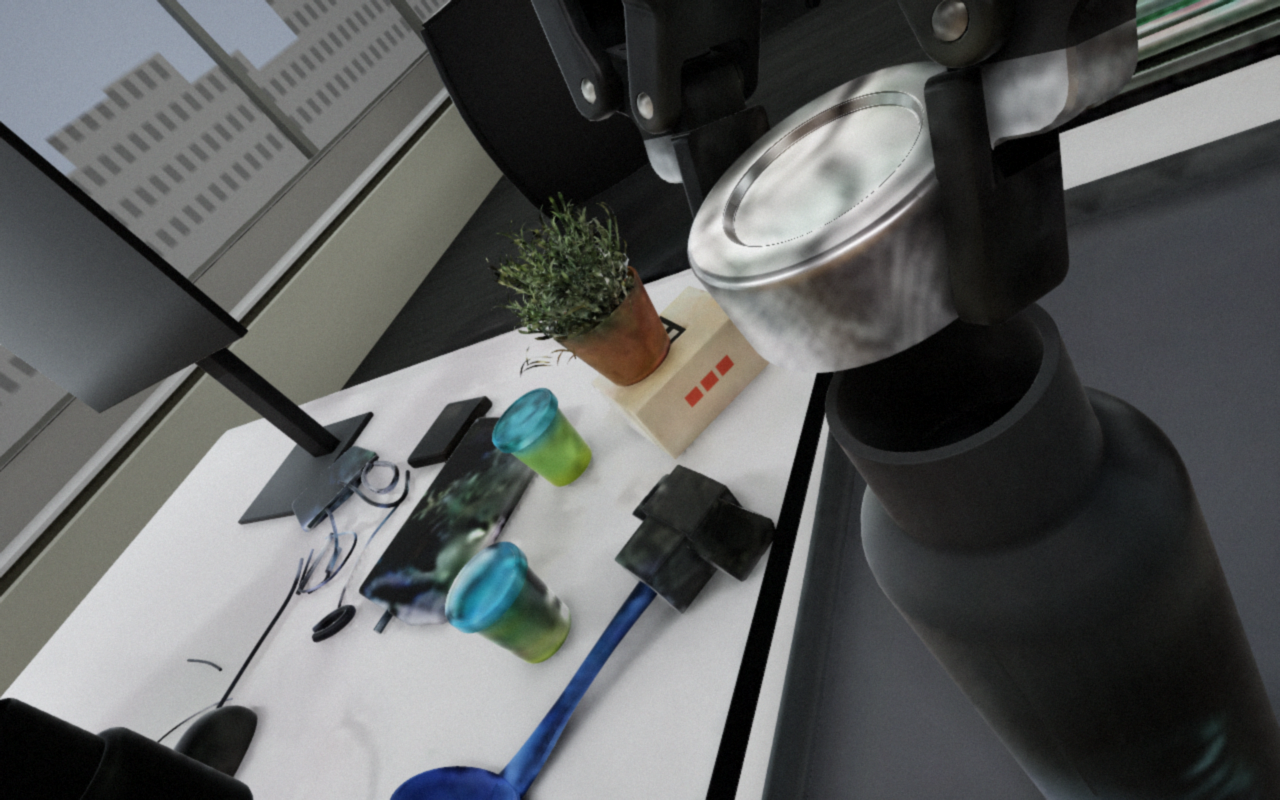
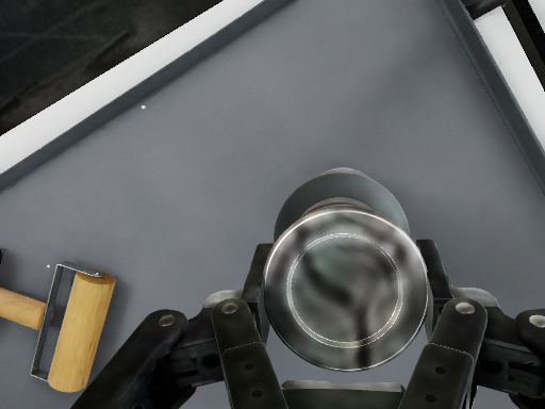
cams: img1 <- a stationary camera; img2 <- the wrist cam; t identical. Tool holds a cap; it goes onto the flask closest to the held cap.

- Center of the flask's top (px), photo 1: (932, 370)
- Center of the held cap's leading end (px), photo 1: (874, 261)
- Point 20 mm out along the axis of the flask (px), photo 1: (893, 301)
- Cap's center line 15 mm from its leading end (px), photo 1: (837, 202)
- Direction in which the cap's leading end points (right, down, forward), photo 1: [0.60, 0.61, 0.52]
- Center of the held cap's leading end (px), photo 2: (344, 277)
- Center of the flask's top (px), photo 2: (339, 257)
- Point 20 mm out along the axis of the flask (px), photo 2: (338, 266)
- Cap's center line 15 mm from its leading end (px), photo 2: (343, 285)
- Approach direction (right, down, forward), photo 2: [0.15, -0.09, 0.99]
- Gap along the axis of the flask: 28.1 mm
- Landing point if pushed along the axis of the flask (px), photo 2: (344, 262)
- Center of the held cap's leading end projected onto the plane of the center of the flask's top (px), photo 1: (929, 360)
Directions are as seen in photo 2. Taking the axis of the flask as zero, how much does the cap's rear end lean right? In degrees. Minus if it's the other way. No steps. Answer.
-0.4
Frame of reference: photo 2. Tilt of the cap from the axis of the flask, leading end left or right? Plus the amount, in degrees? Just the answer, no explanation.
0.4° right
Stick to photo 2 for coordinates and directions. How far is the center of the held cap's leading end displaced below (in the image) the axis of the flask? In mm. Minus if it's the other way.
2.5
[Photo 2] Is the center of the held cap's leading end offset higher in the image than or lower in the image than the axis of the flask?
Lower
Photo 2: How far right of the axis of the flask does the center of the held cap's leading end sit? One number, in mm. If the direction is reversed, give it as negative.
2.2
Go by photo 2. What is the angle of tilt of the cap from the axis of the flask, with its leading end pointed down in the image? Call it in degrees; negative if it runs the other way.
2.8
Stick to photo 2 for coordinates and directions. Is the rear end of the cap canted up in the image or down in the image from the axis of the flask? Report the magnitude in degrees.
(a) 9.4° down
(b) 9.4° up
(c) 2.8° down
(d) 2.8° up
d
